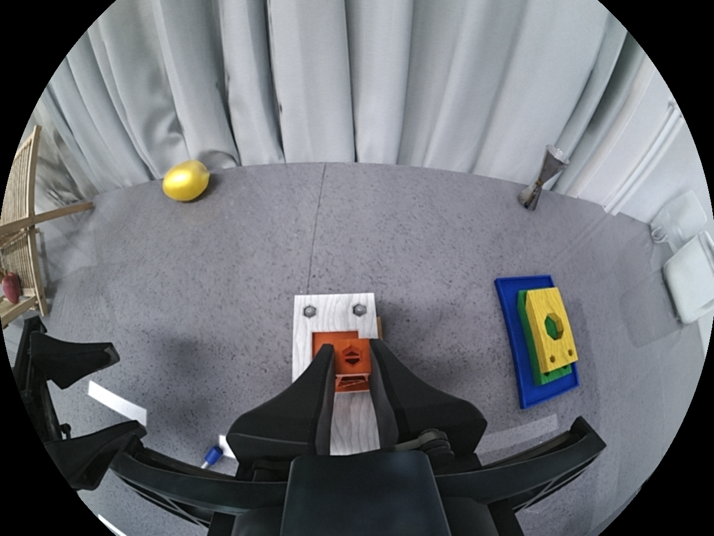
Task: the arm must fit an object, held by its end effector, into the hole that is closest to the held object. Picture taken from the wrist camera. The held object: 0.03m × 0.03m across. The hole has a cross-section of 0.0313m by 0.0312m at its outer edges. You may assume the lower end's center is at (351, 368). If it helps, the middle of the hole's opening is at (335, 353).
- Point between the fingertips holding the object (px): (352, 353)
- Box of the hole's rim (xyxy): [310, 329, 362, 378]
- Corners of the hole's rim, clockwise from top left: (310, 330), (359, 329), (362, 377), (311, 378)
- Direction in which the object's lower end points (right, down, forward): [-0.02, 0.52, 0.85]
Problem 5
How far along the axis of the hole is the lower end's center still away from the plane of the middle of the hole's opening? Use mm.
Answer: Can't tell exactly from nearly end-on: roughly 0 to 15 mm. A look from the side would help.
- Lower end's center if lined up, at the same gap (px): (335, 353)
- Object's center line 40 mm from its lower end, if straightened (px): (352, 359)
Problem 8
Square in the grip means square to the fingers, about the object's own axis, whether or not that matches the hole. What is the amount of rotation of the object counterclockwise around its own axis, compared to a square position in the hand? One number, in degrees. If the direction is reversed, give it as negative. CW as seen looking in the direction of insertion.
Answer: 1
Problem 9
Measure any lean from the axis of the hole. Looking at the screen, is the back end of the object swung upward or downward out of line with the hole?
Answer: upward
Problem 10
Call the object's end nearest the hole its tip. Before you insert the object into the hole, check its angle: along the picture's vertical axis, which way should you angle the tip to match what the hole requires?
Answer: Up
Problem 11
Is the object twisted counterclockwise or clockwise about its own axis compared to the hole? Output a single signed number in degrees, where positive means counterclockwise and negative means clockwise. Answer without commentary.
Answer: 1
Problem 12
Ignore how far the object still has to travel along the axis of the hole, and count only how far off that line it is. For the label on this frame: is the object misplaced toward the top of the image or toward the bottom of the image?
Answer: Bottom
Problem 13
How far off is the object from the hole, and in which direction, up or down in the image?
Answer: 9.7 mm down
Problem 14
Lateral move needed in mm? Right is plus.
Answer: -10.5 mm
